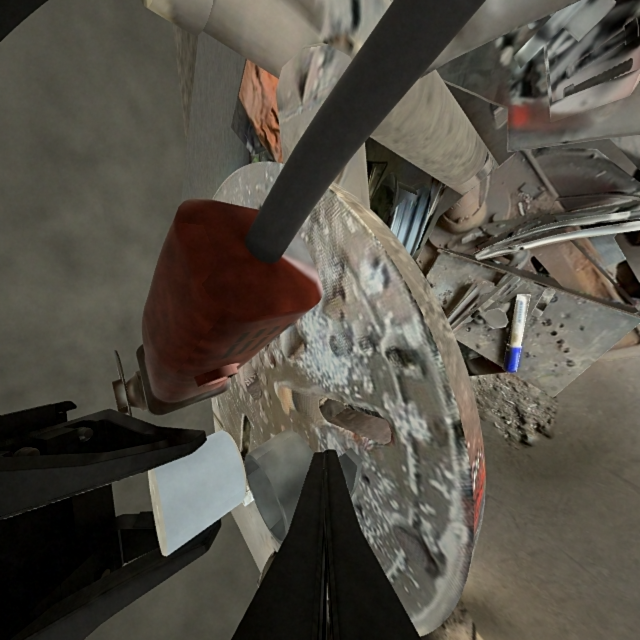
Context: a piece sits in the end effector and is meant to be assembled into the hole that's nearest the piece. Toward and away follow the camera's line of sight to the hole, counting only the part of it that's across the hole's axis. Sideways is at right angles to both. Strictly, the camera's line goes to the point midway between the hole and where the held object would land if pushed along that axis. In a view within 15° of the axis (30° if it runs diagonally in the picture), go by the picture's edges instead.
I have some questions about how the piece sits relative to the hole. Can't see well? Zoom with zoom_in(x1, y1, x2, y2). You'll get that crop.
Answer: zoom_in(100, 360, 340, 600)
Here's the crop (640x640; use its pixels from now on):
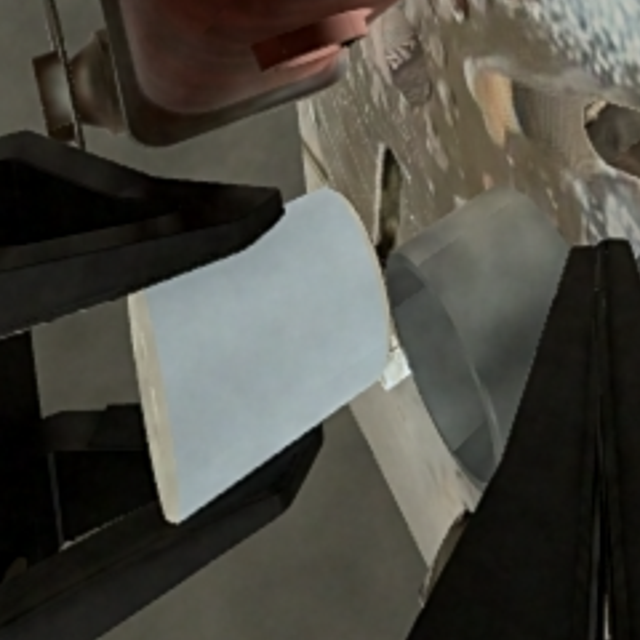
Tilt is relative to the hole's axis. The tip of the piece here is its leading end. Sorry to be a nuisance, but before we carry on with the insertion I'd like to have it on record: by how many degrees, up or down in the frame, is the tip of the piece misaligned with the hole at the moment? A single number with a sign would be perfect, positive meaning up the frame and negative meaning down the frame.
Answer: -3°
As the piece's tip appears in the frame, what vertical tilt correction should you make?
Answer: Tip tilted up
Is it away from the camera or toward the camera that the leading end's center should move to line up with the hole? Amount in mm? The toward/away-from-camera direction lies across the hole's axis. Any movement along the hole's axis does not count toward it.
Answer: Toward, 11 mm
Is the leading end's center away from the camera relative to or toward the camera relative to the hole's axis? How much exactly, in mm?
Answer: Away, 11 mm
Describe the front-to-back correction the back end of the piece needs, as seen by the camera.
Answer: Leaning away from the camera
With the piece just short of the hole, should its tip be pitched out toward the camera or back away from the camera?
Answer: Out toward the camera
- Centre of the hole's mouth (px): (436, 367)
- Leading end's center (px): (353, 275)
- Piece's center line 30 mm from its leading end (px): (163, 383)
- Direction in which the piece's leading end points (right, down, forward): [0.71, -0.09, 0.70]
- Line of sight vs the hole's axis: 77°
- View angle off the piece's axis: 74°
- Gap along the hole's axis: 5 mm
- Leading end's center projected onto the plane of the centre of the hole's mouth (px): (376, 260)
